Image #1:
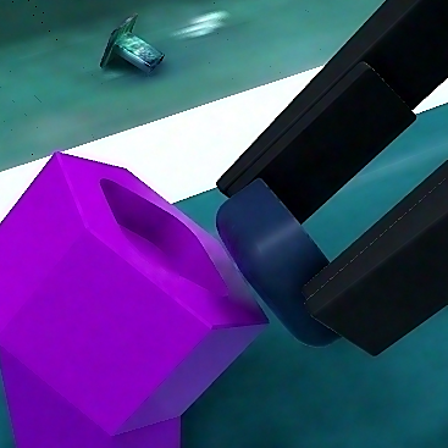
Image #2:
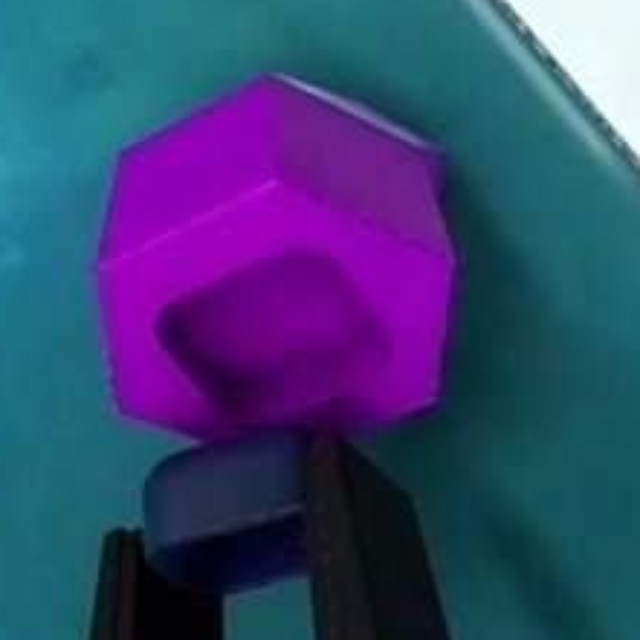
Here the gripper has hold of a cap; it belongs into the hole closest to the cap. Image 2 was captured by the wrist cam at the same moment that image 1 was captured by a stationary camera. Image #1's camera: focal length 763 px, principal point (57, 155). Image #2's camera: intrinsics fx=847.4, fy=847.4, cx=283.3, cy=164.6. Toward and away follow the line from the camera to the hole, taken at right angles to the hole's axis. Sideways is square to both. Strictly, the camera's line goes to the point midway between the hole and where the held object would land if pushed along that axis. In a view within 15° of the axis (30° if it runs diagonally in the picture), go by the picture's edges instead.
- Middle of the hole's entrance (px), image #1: (162, 235)
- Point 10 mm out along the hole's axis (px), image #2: (278, 391)
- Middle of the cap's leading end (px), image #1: (254, 284)
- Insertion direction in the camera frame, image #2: [-0.04, -0.55, 0.83]

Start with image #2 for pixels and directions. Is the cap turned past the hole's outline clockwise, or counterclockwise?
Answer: clockwise

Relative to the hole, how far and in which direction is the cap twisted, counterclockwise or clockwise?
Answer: It's twisted 14° clockwise.

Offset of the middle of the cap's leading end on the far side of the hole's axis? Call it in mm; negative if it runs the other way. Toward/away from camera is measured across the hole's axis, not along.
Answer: 21.4

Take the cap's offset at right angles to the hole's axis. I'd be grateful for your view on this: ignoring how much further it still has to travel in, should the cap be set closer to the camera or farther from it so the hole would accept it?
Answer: closer

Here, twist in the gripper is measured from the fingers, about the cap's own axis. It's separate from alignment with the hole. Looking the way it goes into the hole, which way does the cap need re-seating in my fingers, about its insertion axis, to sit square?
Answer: Counterclockwise

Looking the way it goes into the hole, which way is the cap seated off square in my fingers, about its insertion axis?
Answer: Clockwise

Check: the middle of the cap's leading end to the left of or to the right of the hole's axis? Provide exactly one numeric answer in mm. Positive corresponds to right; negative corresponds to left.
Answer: -5.3

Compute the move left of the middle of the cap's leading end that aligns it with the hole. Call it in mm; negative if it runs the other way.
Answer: -5.3
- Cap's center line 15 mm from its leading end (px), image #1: (311, 244)

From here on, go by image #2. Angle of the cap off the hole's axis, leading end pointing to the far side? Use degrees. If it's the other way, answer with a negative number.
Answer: -14

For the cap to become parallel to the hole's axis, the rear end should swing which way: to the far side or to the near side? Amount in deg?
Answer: Near side, 14°
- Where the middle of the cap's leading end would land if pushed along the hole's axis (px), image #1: (237, 302)
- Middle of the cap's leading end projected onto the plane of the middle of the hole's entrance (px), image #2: (246, 432)
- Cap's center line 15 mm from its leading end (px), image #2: (261, 553)
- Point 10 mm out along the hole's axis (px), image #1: (190, 202)
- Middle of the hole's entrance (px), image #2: (276, 342)
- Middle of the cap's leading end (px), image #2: (246, 460)

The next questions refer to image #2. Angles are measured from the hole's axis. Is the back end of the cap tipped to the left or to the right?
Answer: right

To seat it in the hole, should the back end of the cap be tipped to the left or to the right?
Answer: left

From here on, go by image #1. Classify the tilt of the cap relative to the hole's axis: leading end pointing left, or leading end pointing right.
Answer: Left
